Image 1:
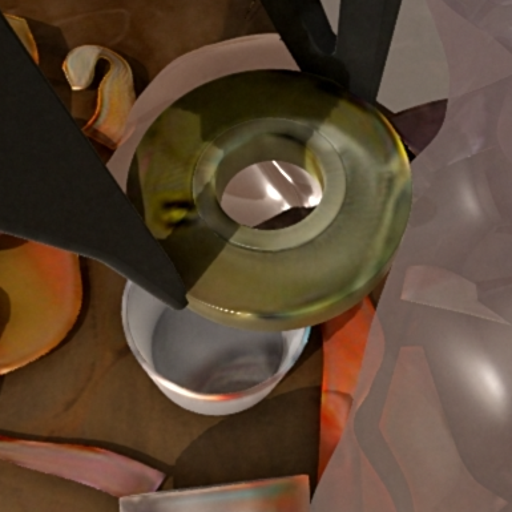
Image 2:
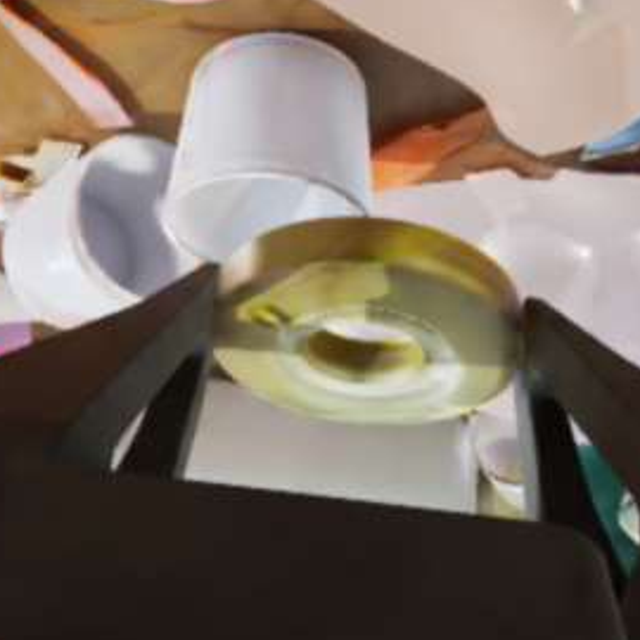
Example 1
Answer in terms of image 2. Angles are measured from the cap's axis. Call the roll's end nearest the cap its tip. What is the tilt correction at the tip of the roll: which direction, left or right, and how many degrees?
Left, 4°
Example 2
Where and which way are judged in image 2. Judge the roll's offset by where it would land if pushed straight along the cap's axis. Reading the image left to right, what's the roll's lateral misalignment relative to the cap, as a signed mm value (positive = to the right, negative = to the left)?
+20.0 mm
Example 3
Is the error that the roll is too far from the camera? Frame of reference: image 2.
No
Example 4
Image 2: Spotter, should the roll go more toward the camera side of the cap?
No
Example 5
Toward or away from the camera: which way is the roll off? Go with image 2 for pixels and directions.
Toward the camera
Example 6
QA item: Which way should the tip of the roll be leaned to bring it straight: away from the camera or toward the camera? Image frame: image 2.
The tip should be leaned 8° toward the camera.
